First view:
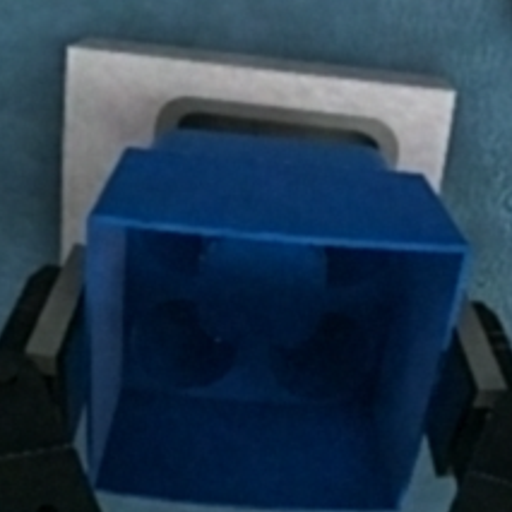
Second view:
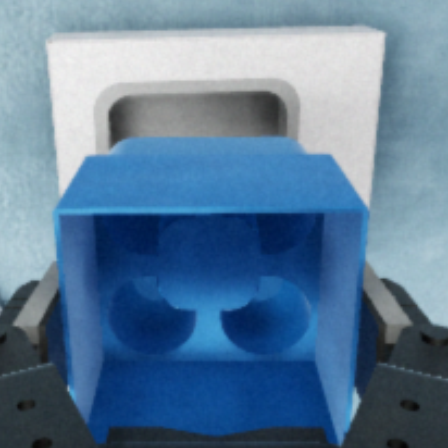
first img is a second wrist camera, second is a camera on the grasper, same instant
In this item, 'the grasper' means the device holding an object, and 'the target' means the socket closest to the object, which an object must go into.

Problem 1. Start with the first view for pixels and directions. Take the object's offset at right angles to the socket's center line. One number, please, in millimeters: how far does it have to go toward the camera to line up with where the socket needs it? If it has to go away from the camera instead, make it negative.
-5.3 mm

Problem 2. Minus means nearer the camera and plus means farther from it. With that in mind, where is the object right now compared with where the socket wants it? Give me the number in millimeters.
-5.3 mm

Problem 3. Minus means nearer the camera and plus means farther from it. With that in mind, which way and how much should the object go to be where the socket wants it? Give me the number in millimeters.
+5.3 mm

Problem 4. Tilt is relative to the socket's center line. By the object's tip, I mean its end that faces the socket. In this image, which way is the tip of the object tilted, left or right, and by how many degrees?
Left, 6 degrees
